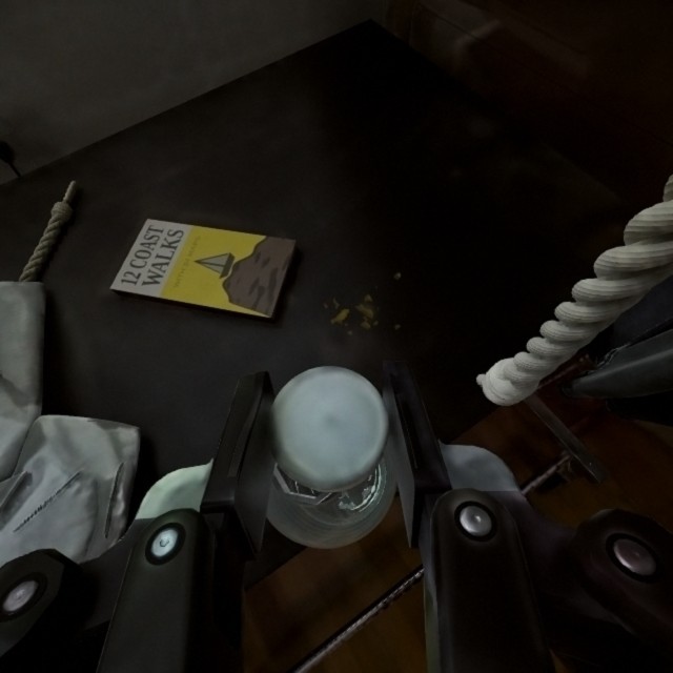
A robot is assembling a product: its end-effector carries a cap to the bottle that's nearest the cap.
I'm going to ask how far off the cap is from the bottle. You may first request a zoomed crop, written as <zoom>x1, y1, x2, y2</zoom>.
<zoom>230, 310, 450, 530</zoom>
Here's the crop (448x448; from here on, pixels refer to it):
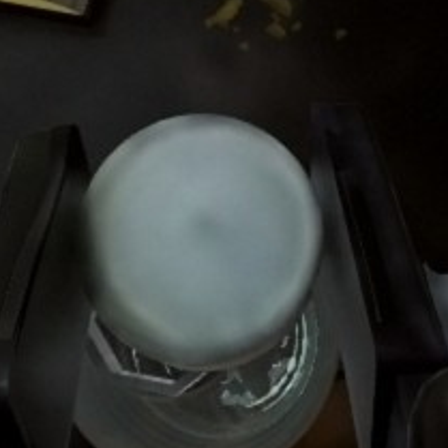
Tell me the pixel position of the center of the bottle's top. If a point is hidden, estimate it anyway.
[156, 300]
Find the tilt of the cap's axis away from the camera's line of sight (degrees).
13°
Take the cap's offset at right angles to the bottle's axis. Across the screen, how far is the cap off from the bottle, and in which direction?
7.4 mm to the right
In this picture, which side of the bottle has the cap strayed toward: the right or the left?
It has strayed toward the right.
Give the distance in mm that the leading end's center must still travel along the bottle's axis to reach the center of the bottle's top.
Can't tell exactly from nearly end-on: probably 4 to 15 mm. A look from the side would help.
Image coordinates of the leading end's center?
[205, 248]
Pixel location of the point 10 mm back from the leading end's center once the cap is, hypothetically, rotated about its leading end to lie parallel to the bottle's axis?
[199, 236]
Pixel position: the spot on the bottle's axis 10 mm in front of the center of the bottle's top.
[144, 294]
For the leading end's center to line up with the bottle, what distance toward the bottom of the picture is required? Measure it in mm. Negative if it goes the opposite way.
+6.0
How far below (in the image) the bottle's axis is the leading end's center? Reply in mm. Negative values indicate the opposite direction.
-6.0
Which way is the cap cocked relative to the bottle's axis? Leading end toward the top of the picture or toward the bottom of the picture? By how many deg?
Down, 4°
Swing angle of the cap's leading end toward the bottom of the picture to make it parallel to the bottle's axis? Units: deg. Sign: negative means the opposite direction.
-4
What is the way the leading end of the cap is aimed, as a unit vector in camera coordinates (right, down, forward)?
[0.08, 0.45, 0.89]
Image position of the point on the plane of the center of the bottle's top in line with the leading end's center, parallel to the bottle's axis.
[209, 255]
